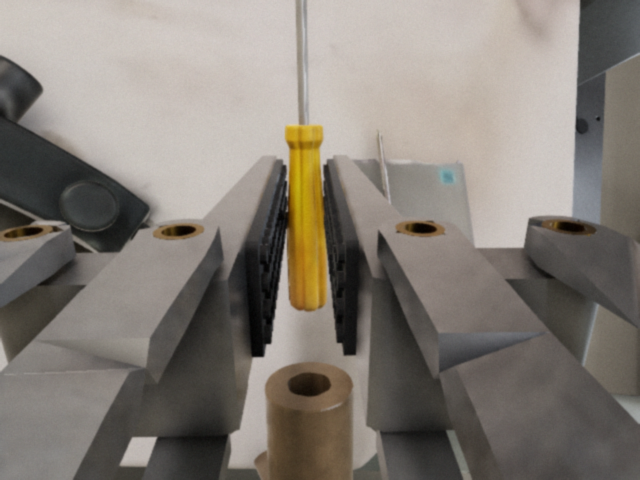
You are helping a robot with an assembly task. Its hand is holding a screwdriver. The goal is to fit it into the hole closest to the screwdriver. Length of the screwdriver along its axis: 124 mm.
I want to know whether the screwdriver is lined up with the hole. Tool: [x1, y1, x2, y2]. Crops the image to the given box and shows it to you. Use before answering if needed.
[190, 180, 490, 480]
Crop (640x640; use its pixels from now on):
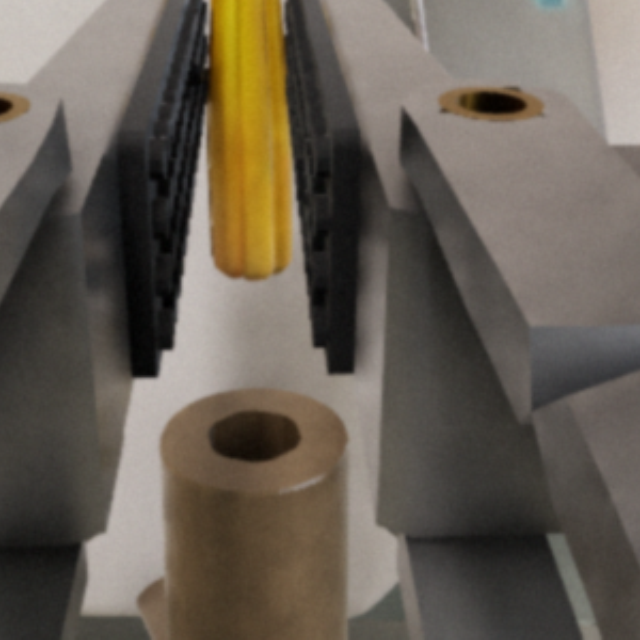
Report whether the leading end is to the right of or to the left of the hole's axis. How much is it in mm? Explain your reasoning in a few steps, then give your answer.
Leading end at [251, 268], hole at [254, 435]
Gap along the axis ≈ 28.8 mm
Pushed straight in, it lands at [254, 434]
Its miss has a component of 0.3 px to the right
Scale that way ≈ 6.18 px/mm
Offset = 0.3 / 6.18 = 0.0 mm
=> 0.0 mm
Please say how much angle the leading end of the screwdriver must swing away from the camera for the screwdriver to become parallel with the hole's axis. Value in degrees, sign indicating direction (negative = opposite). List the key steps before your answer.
If it were straight, the screwdriver would be seen about 68° from end-on
It's seen about 63° from end-on
Its rear end leans 68 - 63 = 5° nearer to the camera, so its leading end points further from the camera
=> -5
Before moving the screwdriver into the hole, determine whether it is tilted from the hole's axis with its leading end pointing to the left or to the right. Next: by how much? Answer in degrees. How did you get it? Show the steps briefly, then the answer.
Leading end at [251, 268]
30 mm back along its center line: [247, 81]
If it were straight, that would be at [248, 77]
The difference has a component of 1.7 px to the left
At about 6.85 px/mm, that's 1.7 / 6.85 = 0.2 mm
Its rear end leans asin(0.2 / 30) = 0° that way
=> 0°
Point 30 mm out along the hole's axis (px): [251, 261]
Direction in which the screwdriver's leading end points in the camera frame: [0.01, 0.95, 0.32]
